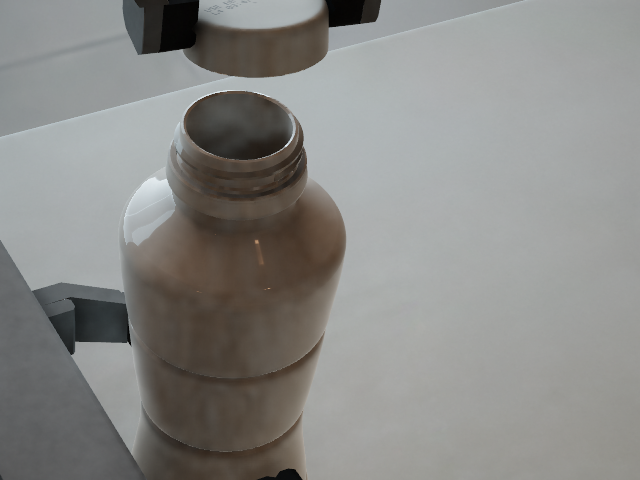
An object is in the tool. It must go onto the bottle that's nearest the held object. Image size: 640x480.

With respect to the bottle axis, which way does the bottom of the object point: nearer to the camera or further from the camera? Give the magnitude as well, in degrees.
12° nearer
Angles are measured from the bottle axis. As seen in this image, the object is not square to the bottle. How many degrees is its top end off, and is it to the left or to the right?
4 degrees, to the left
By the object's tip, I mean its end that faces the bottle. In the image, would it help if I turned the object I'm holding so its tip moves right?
No
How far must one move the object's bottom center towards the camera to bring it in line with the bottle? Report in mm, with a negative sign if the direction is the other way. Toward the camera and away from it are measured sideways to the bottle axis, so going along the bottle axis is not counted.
-5.8
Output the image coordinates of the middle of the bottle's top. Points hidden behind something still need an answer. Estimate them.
(239,124)
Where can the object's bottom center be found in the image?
(255,47)
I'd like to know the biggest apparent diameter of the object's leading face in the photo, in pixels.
146
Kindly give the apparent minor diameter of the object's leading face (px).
59
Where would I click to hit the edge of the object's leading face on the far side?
(257,19)
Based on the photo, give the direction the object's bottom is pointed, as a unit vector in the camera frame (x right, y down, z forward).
[-0.02, 0.87, 0.50]
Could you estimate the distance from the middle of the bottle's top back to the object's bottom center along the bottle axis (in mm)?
30.5
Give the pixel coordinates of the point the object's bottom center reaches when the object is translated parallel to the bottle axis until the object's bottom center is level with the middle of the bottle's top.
(249,138)
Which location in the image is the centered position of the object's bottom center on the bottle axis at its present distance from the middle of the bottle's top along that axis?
(245,34)
